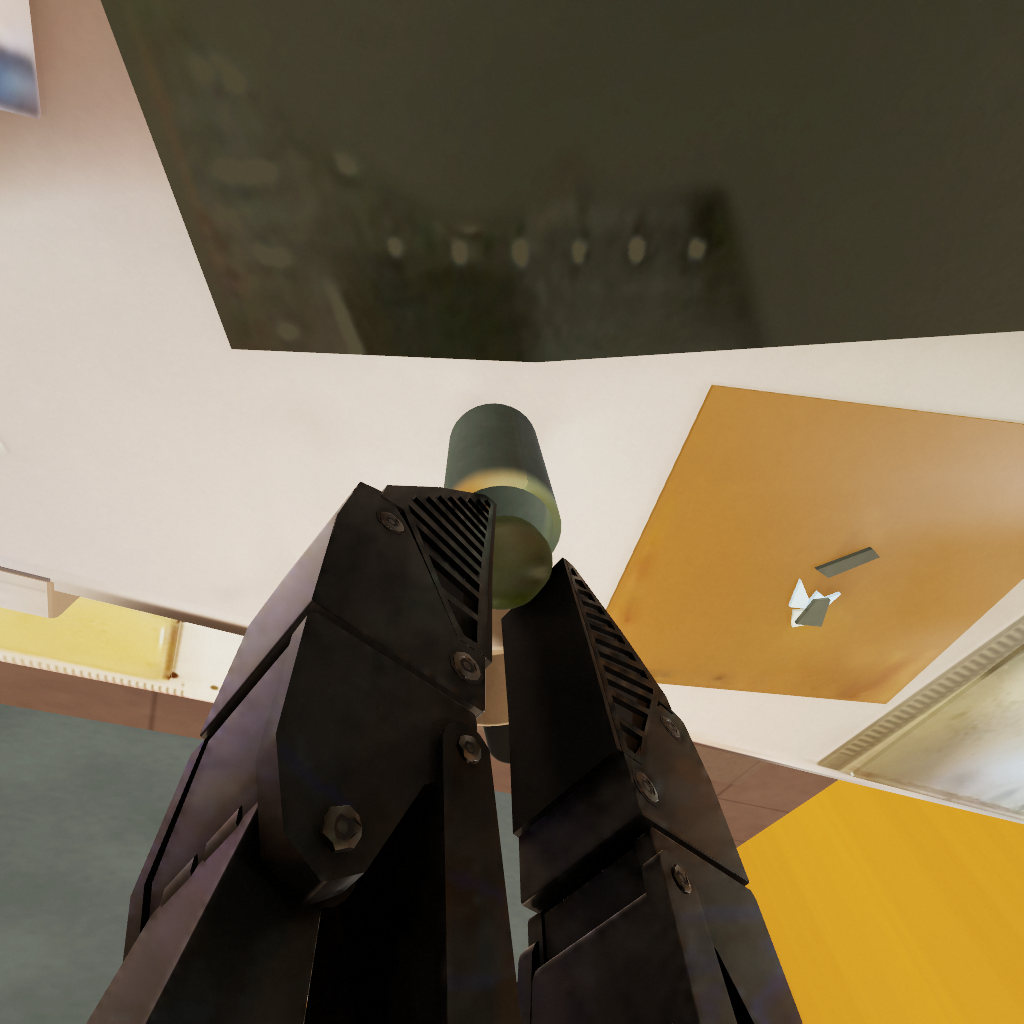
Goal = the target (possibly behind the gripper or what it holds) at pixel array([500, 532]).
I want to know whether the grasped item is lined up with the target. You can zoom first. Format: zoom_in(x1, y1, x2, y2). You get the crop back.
zoom_in(430, 410, 650, 630)
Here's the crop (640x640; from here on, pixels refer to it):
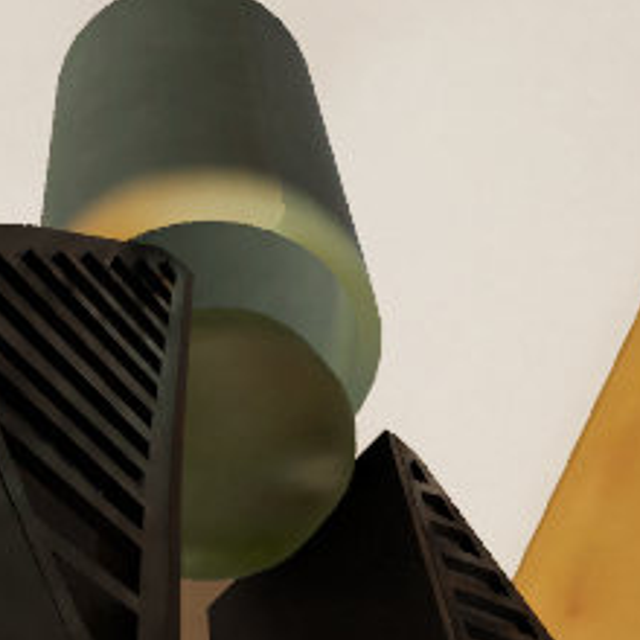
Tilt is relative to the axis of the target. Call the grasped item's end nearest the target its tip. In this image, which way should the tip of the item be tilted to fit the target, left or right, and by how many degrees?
Right, 10 degrees
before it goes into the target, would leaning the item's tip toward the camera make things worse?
no
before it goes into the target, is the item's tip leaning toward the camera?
no
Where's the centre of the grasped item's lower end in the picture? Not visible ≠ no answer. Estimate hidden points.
(210, 431)
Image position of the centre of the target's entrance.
(205, 356)
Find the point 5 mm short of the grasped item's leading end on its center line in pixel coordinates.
(222, 452)
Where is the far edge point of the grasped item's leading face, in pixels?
(226, 547)
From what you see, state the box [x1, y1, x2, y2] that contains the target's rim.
[52, 221, 359, 475]
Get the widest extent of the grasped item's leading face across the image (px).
264
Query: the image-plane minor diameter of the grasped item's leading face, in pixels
236
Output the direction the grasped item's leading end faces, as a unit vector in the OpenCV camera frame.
[-0.23, -0.30, 0.93]
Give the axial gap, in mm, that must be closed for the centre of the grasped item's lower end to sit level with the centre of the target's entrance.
12.8 mm
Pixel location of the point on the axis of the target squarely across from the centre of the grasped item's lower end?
(212, 430)
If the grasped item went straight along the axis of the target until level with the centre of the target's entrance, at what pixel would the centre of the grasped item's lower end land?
(204, 357)
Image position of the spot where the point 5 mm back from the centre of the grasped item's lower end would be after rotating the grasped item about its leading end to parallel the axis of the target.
(213, 463)
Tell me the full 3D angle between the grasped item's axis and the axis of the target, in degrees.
17
